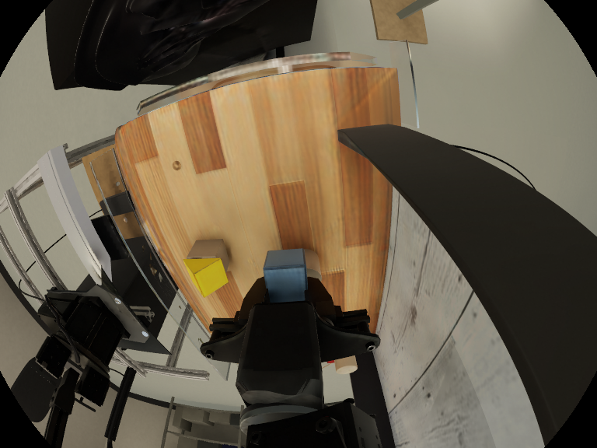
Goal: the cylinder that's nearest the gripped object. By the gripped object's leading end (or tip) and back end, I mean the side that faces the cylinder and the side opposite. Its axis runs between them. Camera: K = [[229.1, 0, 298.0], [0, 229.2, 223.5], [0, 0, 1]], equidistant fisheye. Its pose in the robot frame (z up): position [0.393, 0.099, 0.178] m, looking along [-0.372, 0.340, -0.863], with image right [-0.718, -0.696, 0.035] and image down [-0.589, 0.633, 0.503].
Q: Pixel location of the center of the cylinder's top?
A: [306, 280]
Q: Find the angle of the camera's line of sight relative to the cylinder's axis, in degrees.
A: 44
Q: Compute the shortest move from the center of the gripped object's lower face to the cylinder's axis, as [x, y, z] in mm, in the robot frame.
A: [-20.9, -0.1, 0.0]
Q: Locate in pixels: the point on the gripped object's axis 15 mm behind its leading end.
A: [288, 293]
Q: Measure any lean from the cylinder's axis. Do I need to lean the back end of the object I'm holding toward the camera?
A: No.
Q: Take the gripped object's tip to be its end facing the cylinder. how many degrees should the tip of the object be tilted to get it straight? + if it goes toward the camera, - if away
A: +13°
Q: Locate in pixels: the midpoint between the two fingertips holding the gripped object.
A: [289, 289]
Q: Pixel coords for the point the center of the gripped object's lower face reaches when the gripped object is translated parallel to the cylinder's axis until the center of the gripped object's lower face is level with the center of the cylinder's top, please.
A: [288, 268]
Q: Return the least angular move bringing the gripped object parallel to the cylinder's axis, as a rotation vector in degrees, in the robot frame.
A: [-9, -9, 0]
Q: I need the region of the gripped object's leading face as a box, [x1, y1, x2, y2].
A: [266, 247, 308, 312]
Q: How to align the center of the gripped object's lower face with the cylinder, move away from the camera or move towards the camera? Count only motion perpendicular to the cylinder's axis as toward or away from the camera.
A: away
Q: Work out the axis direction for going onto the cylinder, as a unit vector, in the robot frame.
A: [0.00, 0.00, -1.00]
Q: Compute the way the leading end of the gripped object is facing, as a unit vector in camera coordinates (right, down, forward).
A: [-0.03, -0.30, 0.95]
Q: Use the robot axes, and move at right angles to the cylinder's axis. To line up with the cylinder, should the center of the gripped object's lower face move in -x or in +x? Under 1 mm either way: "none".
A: -x
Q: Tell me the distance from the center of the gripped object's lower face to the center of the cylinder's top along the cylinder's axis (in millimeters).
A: 17.5
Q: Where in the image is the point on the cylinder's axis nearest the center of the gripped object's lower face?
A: [307, 294]
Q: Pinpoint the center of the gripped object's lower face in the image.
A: [289, 283]
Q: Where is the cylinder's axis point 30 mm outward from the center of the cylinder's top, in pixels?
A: [308, 305]
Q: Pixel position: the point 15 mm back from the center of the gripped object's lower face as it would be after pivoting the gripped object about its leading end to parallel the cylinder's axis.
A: [289, 297]
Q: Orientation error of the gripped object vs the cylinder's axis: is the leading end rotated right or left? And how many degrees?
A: 0°
